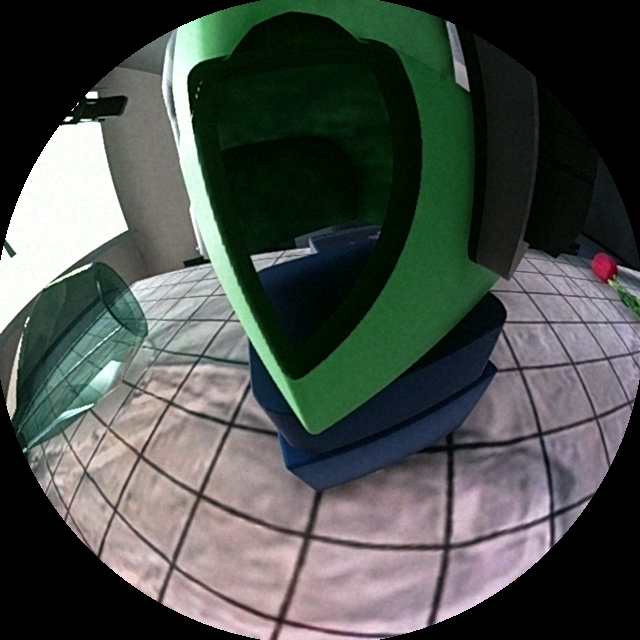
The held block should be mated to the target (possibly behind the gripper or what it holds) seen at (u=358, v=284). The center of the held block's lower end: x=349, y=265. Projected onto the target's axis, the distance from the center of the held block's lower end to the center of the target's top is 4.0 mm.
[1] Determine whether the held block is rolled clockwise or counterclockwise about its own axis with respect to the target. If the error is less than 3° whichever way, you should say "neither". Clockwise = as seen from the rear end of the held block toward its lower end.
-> counterclockwise
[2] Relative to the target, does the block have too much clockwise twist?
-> No.
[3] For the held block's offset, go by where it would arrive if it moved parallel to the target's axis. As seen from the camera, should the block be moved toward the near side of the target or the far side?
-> near
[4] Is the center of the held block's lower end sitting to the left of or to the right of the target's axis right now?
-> left
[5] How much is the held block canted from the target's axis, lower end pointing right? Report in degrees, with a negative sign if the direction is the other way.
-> -4
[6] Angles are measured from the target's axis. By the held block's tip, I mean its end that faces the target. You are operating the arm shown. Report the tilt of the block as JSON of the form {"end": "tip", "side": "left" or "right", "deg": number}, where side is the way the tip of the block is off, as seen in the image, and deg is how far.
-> {"end": "tip", "side": "left", "deg": 4}
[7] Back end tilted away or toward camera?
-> toward
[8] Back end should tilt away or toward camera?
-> away
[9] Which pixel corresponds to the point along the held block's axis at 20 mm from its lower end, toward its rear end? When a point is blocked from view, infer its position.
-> x=345, y=190
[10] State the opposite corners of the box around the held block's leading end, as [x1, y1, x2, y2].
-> [213, 217, 500, 438]
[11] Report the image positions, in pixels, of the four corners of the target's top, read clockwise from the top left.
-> x=246, y=272, x=393, y=235, x=521, y=313, x=252, y=429
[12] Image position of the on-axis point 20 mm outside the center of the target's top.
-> x=350, y=207
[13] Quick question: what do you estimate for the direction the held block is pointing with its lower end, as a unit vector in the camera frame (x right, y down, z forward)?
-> [0.10, 0.73, 0.67]
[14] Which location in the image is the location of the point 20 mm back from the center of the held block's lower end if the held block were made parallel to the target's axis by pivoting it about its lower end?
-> x=339, y=190
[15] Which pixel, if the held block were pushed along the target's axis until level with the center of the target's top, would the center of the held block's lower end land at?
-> x=351, y=278
